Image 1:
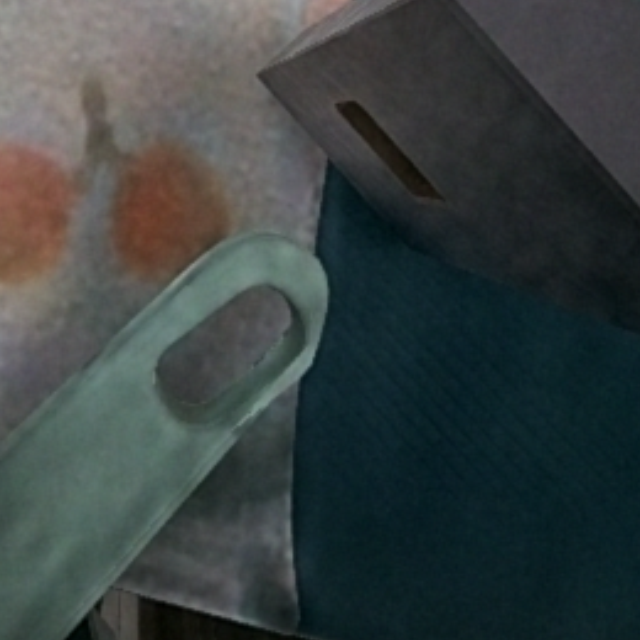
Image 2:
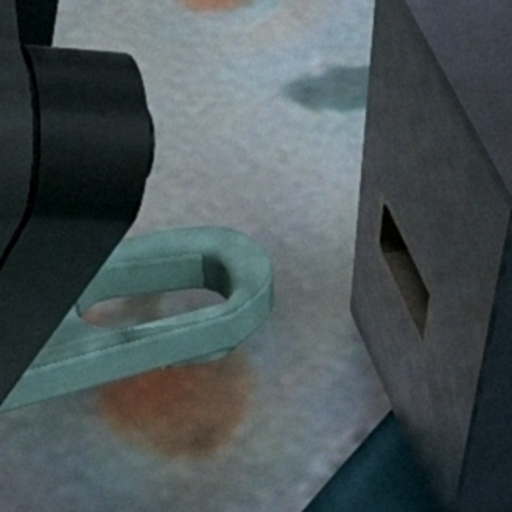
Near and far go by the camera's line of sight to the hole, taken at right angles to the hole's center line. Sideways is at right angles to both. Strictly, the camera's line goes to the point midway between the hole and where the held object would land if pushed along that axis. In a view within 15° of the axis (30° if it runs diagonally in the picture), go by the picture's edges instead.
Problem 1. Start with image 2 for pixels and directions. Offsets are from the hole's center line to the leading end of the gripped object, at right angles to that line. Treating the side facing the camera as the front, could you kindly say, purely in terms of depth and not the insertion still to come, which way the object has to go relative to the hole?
Toward the back
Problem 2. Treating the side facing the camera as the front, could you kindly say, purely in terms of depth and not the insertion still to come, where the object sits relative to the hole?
In front of it
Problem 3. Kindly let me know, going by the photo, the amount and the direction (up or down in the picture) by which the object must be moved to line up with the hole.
Down, 3 mm
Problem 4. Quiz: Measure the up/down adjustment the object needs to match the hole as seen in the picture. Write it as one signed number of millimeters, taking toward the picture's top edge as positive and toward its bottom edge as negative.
-3 mm
